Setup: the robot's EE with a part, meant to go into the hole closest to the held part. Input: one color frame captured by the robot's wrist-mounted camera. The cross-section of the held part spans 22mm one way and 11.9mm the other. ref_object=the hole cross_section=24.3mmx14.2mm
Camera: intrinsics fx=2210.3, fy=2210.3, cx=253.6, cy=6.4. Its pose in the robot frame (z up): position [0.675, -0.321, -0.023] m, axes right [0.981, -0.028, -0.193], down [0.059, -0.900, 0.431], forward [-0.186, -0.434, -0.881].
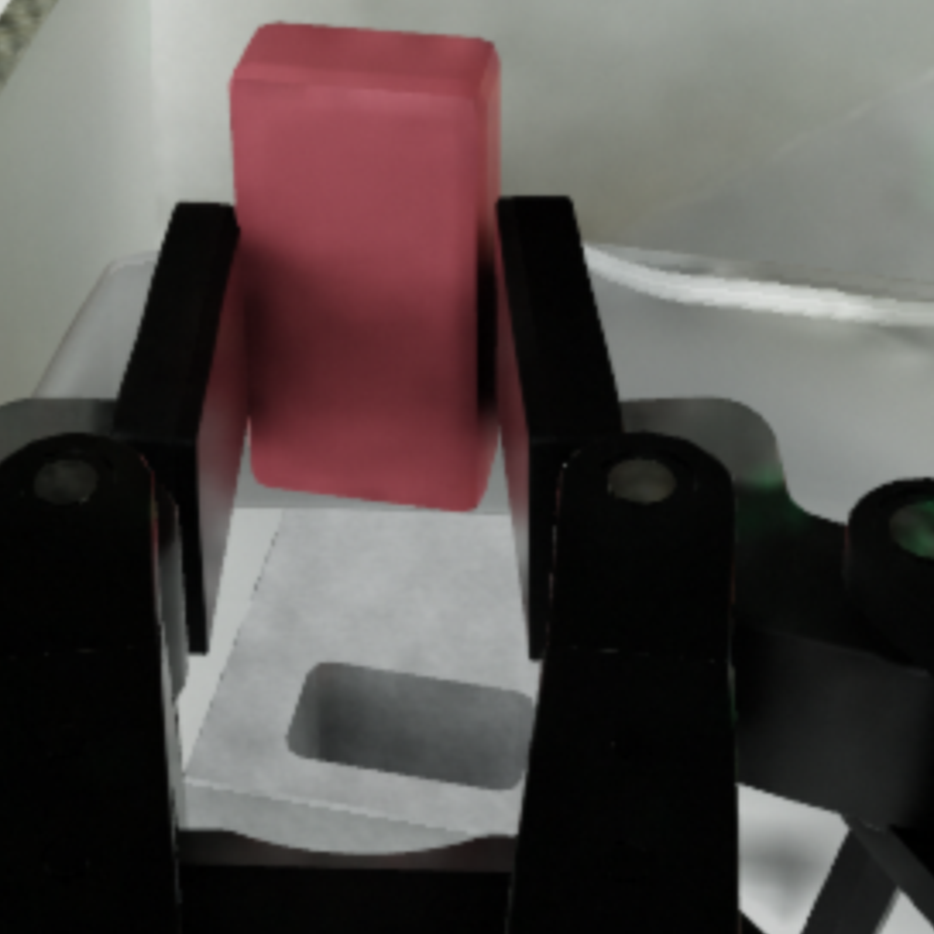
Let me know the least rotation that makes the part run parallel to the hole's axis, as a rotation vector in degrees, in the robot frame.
[-1, 0, -1]
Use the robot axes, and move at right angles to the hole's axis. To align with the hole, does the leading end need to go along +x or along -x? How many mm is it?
+x, 2.7 mm
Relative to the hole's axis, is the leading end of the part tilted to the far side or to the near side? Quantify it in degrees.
far side, 0.8 deg
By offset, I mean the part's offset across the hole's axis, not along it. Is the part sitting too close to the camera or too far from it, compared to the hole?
Too close
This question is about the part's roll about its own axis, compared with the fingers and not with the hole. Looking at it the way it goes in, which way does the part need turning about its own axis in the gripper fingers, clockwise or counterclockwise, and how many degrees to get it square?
11.2° counterclockwise
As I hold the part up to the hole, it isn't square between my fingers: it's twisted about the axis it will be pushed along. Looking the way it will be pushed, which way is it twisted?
Clockwise
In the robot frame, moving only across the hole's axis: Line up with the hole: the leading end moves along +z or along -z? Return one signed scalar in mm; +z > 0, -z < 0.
-5.9
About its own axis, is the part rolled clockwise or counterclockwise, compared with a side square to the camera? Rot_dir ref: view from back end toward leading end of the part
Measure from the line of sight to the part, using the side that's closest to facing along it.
clockwise
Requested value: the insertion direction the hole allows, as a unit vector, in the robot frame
[0.00, -1.00, 0.00]
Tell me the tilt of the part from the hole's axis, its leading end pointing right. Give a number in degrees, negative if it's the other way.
1.0
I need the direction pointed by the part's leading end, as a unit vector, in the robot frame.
[0.02, -1.00, -0.02]
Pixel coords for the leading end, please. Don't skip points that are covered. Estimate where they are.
(375, 468)
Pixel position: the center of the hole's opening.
(411, 723)
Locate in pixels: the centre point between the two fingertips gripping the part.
(371, 283)
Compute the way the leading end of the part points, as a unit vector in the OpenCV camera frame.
[0.05, 0.89, 0.45]
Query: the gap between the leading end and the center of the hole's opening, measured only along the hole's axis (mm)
36.6 mm
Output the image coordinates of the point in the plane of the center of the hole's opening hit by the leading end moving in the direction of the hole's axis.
(377, 762)
